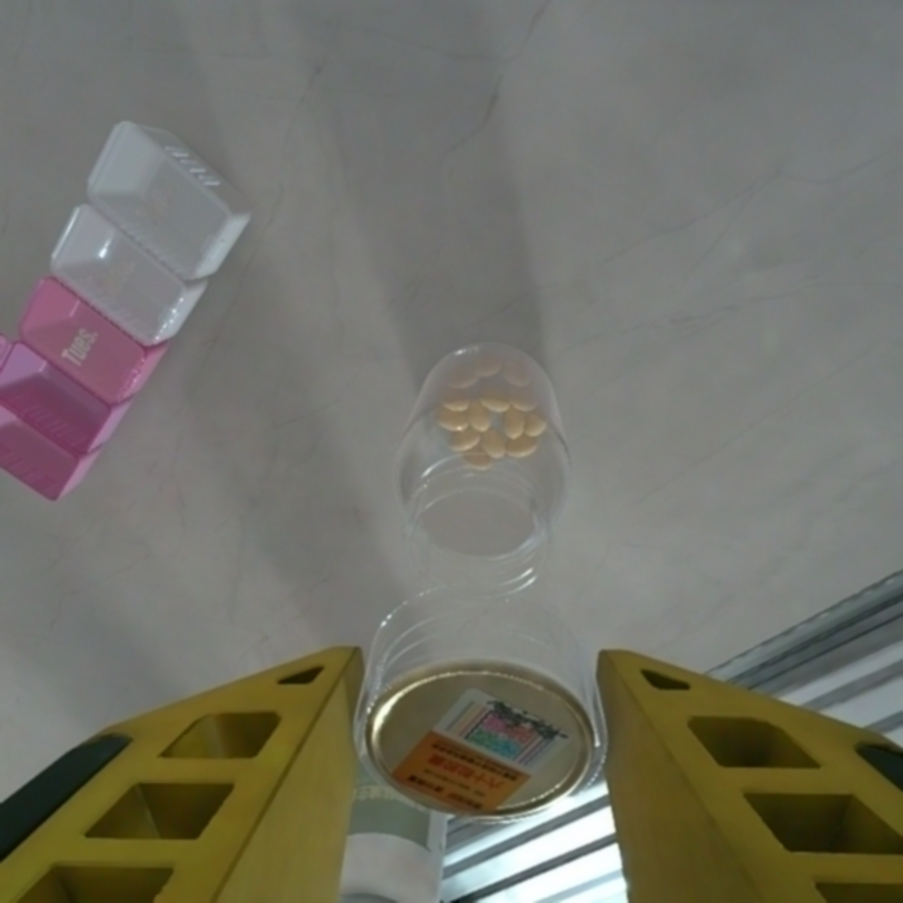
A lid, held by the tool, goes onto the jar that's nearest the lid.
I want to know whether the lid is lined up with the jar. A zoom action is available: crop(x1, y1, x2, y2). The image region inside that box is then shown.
crop(210, 380, 690, 860)
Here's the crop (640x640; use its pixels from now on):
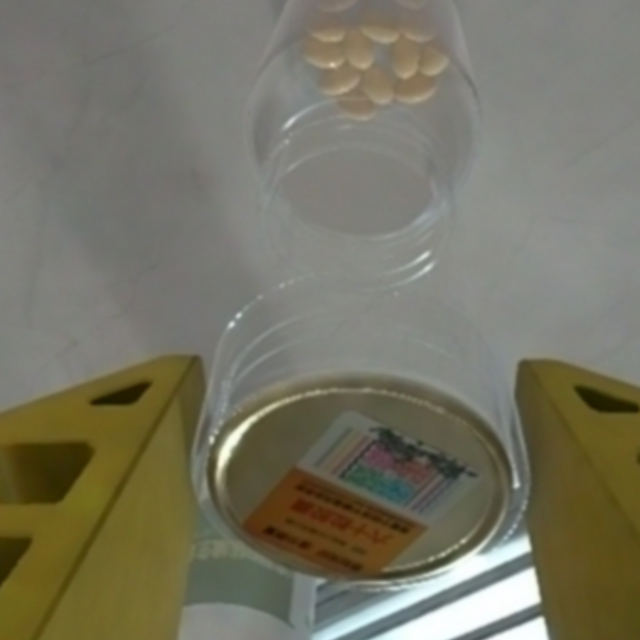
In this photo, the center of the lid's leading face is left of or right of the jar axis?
Right
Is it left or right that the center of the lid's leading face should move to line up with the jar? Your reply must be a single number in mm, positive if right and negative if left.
-2.5
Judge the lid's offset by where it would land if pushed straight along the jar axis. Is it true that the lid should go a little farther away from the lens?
No
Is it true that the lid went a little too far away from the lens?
Yes
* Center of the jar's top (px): (353, 225)
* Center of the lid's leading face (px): (359, 386)
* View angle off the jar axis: 36 degrees
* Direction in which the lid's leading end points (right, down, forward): [0.06, -0.43, 0.90]
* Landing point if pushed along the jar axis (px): (367, 244)
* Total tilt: 2 degrees
